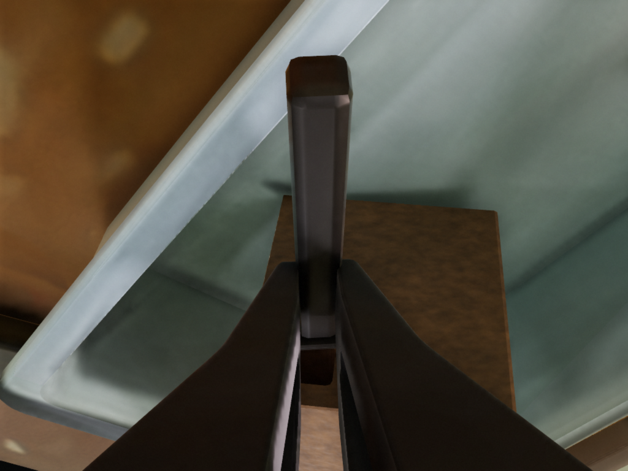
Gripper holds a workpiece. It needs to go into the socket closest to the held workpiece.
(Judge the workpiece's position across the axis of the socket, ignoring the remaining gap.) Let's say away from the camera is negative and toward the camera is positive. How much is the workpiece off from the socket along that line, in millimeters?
-3 mm

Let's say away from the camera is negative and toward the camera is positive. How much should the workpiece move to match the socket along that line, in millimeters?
+3 mm

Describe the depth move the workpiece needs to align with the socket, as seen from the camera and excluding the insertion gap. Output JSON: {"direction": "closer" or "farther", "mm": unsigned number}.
{"direction": "closer", "mm": 3}

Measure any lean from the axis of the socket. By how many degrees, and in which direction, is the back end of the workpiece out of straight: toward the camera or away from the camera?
16°, toward the camera

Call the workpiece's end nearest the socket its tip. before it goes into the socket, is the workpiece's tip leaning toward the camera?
no

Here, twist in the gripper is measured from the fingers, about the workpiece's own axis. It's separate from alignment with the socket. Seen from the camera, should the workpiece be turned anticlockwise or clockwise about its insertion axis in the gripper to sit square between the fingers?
Clockwise

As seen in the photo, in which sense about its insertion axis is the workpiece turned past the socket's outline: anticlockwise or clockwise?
anticlockwise

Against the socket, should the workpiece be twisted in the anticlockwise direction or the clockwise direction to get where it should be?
clockwise

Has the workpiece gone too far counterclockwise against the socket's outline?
Yes

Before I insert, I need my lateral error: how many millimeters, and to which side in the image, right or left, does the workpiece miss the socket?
2 mm, right

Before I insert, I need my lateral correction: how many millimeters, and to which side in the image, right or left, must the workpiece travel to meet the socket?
2 mm, left

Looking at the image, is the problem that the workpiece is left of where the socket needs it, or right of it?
It's right of it.
